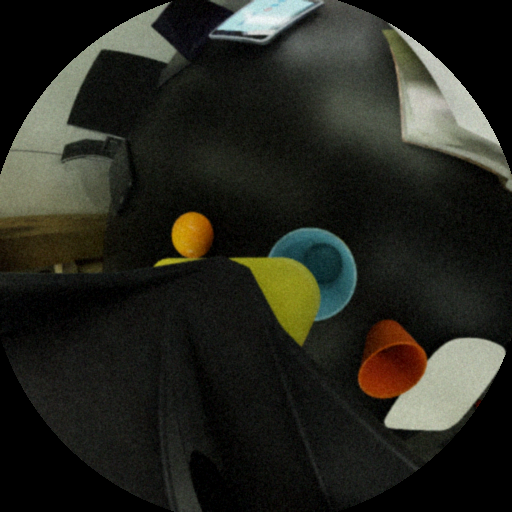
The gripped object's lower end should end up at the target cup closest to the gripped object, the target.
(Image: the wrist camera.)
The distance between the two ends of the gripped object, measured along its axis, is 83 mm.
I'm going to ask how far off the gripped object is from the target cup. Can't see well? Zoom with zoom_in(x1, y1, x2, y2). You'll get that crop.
zoom_in(180, 170, 400, 390)
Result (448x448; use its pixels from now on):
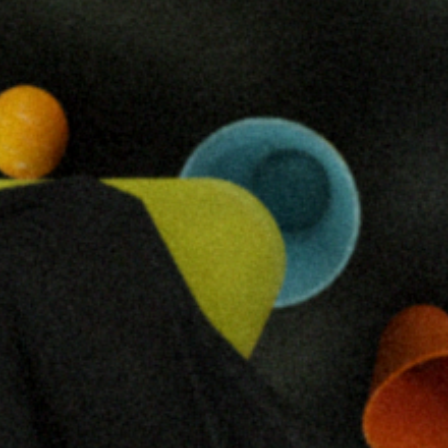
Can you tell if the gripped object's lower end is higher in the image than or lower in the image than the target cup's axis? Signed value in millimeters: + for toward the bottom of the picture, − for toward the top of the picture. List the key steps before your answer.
Leading end at (213, 253), target cup at (262, 217)
Gap along the axis ≈ 22.8 mm
Pushed straight in, it lands at (232, 238)
Its miss has a component of 23.8 px toward the bottom of the picture
Scale that way ≈ 2.41 px/mm
Offset = 23.8 / 2.41 = 9.9 mm
Final answer: +9.9
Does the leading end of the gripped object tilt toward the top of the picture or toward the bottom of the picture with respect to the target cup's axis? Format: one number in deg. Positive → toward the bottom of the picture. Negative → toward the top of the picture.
-3
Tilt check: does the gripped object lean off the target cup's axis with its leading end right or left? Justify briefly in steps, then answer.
Leading end at (213, 253)
20 mm back along its center line: (183, 272)
If it were straight, that would be at (192, 271)
The difference has a component of 9.1 px left
At about 2.98 px/mm, that's 9.1 / 2.98 = 3.1 mm
Its rear end leans asin(3.1 / 20) = 9° that way, so its leading end points right
Final answer: right
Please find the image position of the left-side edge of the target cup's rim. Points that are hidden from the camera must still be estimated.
(177, 209)
